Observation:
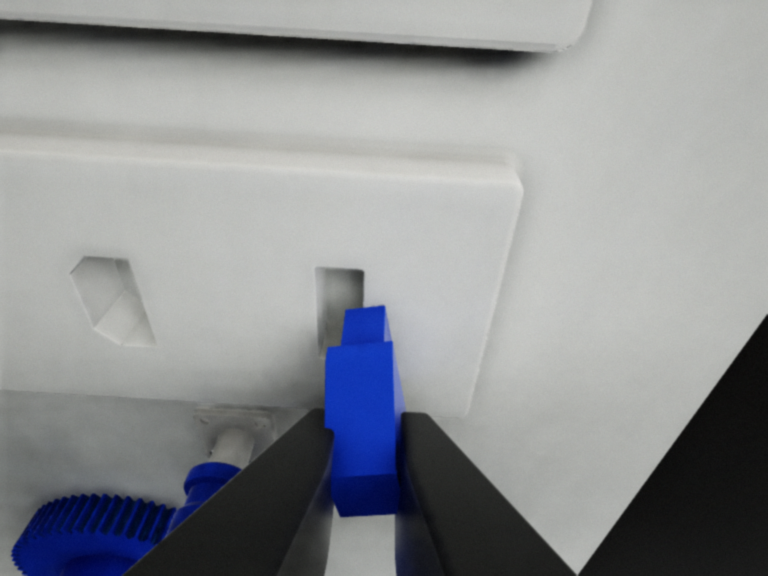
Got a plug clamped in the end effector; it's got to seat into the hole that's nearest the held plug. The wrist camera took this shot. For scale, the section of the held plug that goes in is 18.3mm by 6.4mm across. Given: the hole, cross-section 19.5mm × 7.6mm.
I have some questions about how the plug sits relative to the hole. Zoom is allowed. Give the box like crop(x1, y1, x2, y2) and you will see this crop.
crop(200, 206, 570, 576)
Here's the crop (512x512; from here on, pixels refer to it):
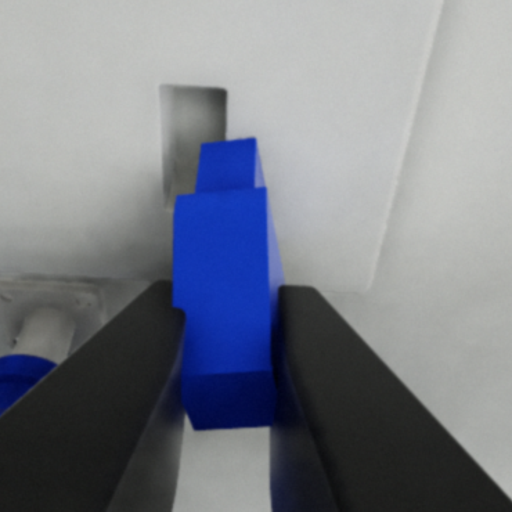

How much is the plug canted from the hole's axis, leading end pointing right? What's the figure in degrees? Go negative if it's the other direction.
-1

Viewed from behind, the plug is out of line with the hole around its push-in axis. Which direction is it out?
Counterclockwise

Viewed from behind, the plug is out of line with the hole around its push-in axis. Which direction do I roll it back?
Clockwise
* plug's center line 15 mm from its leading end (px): x=236, y=299

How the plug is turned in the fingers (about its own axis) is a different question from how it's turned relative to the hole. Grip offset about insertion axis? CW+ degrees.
-12°

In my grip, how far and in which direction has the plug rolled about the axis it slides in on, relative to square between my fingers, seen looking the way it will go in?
12° counterclockwise

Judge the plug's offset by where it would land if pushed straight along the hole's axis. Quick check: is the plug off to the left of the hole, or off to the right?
It's off to the right.
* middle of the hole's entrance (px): x=193, y=154
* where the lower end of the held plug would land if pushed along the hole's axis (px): x=241, y=194

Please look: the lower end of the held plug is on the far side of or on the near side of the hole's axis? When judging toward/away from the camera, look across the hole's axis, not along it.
far side

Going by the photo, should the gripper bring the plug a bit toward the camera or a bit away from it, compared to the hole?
A bit toward the camera, 5 mm.

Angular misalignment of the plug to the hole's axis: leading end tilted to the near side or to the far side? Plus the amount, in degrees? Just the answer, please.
0°
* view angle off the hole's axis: 41°
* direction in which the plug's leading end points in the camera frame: [0.02, -0.61, 0.80]

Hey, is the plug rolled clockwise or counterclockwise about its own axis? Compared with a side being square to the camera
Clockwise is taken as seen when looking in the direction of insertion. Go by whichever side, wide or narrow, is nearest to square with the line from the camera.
counterclockwise
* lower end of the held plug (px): x=241, y=197
